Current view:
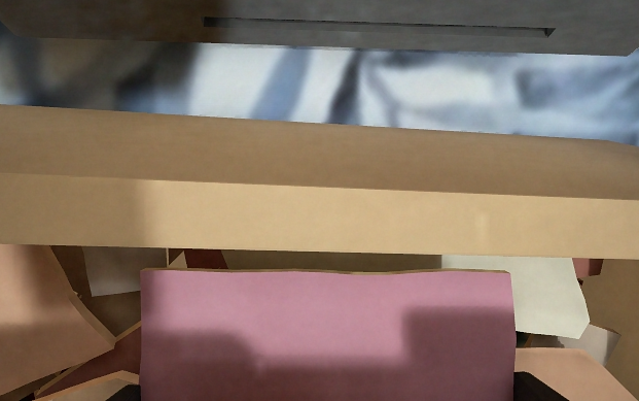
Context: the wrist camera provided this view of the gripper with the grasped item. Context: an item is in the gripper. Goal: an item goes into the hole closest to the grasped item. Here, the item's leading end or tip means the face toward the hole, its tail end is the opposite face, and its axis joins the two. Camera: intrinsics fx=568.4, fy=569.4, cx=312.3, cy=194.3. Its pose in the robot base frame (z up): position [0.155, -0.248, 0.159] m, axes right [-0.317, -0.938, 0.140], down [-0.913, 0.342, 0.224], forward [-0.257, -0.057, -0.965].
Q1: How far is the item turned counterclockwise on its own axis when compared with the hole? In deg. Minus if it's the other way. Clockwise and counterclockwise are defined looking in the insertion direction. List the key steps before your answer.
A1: Across its leading end, its midline runs from (143, 268) to (508, 268)
Matched to the hole, that would run from (140, 270) to (505, 267)
So it's rolled about 3° counterclockwise
Answer: 3

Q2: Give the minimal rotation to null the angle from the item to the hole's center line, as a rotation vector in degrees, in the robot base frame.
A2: [4, 13, -4]

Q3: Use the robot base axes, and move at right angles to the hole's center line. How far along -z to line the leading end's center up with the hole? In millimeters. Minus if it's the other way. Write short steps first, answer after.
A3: Move right ≈ 9.8 mm, along [-0.31, -0.93, 0.21]
Move farther from the camera ≈ -1.5 mm, along [-0.46, -0.04, -0.88]
z: 9.8 × 0.21 + -1.5 × -0.88 = 3.4 mm
Answer: -3.4

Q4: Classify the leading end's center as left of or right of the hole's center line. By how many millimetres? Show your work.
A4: Leading end at (323, 268), hole at (377, 27)
Gap along the axis ≈ 48.2 mm
Pushed straight in, it lands at (329, 31)
Its miss has a component of 48.3 px left
Scale that way ≈ 4.95 px/mm
Offset = 48.3 / 4.95 = 9.8 mm
Answer: left, 9.8 mm

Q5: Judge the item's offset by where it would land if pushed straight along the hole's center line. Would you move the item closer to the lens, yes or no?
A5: Yes

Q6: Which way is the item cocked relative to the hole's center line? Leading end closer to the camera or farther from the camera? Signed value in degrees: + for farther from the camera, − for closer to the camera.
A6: -14

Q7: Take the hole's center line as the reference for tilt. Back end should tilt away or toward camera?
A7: toward

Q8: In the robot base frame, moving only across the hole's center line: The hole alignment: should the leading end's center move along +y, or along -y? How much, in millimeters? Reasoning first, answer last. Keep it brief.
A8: Move right ≈ 9.8 mm, along [-0.31, -0.93, 0.21]
Move farther from the camera ≈ -1.5 mm, along [-0.46, -0.04, -0.88]
y: 9.8 × -0.93 + -1.5 × -0.04 = -9.1 mm
Answer: -y, 9.1 mm

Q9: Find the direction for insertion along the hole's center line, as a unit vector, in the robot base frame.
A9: [0.83, -0.37, -0.42]

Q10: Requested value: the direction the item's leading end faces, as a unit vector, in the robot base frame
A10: [0.92, -0.33, -0.20]
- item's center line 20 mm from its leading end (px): (324, 375)
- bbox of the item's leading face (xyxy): [140, 267, 511, 270]
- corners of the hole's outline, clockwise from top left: (200, 16), (556, 28), (547, 37), (203, 26)
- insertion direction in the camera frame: [0.03, -0.98, 0.21]
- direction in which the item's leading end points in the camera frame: [-0.01, -1.00, -0.03]
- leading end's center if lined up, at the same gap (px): (376, 269)
